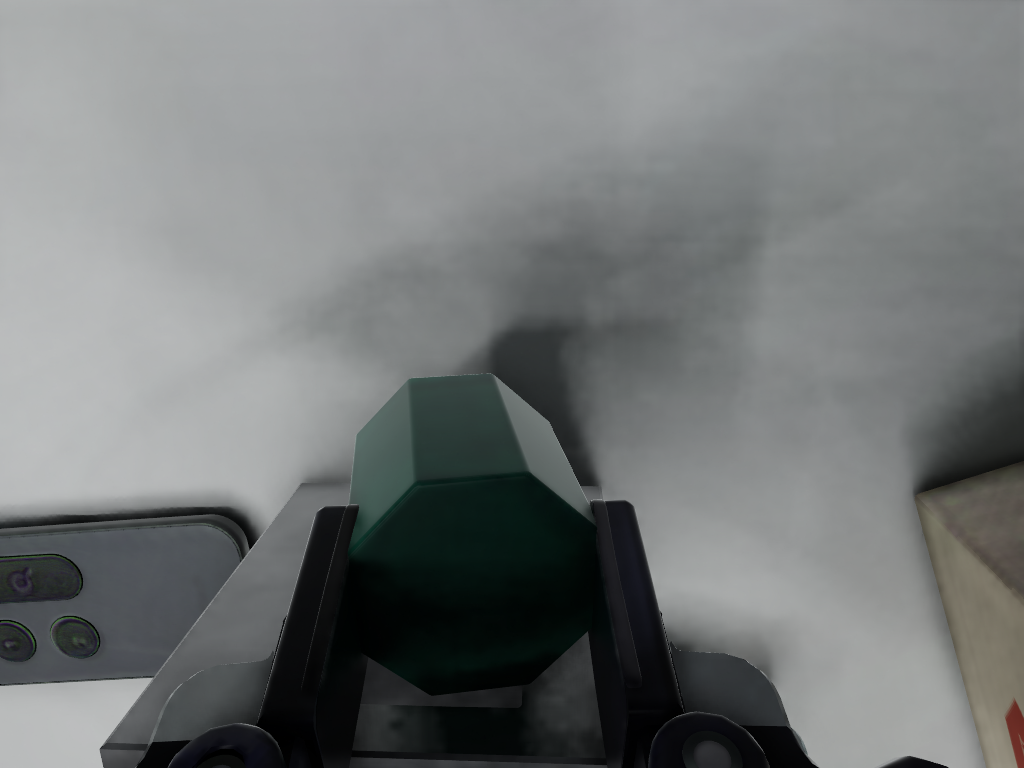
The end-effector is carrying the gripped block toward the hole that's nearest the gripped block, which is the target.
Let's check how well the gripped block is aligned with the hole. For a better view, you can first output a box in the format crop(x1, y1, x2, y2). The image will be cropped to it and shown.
crop(130, 168, 730, 768)
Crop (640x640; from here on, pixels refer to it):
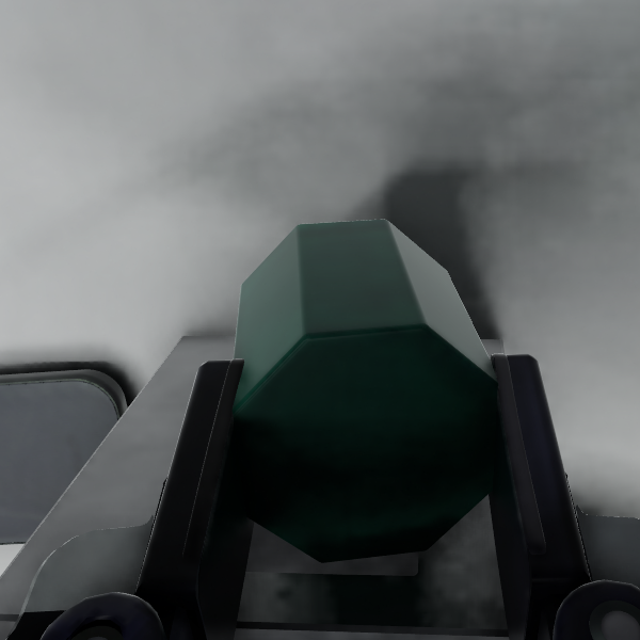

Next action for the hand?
Tilt the gripped block's rear end 5 deg to the far side, pivoting on its leading end. Twist it 11 deg clockwise, as seen from its rear end. Shift the gripped block 9.1 mm left. Then push it straight in.

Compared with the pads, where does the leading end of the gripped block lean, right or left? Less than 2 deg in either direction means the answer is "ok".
ok

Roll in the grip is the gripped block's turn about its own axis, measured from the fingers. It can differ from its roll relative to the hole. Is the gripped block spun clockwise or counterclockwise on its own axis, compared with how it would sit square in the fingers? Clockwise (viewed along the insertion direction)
Counterclockwise

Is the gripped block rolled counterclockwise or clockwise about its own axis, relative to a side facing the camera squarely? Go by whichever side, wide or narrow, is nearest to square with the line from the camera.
Counterclockwise

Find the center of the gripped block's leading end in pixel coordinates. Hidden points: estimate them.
(362, 468)

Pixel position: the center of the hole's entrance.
(308, 485)

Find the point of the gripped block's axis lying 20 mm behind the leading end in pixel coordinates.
(357, 366)

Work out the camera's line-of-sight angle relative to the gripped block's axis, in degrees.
51

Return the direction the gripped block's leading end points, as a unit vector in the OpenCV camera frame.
[0.02, 0.92, 0.38]

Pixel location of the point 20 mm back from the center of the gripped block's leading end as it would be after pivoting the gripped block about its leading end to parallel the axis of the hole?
(358, 360)

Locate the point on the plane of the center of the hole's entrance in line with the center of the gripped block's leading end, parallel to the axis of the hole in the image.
(362, 482)

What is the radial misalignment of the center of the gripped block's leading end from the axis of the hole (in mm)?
9.1
